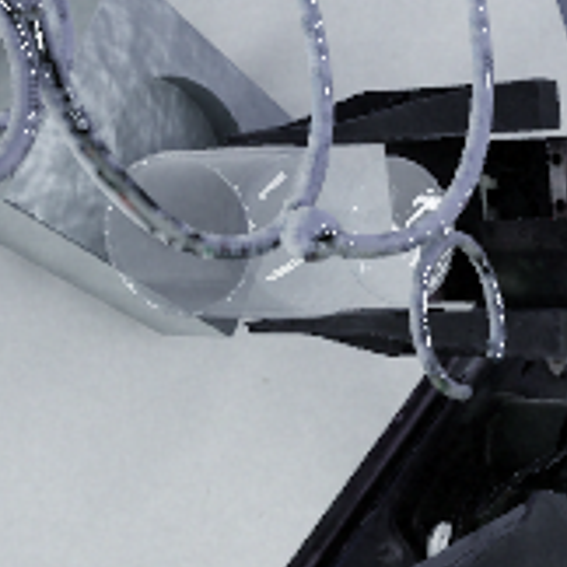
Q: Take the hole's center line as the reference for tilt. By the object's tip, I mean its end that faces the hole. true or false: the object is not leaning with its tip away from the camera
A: false
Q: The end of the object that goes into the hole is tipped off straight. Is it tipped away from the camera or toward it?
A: away
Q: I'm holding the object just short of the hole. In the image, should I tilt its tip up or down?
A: Up
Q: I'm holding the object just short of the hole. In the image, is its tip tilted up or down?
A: Down
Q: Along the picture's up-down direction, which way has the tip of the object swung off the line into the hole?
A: Downward
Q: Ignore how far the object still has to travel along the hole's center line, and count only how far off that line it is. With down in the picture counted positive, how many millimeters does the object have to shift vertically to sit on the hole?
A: -29.2 mm
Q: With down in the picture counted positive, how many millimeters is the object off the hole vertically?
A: 29.2 mm
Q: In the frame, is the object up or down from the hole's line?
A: It's down from the line in the frame.
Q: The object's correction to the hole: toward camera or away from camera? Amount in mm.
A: Away from camera, 6.9 mm.
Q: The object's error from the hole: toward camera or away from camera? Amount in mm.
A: Toward camera, 6.9 mm.
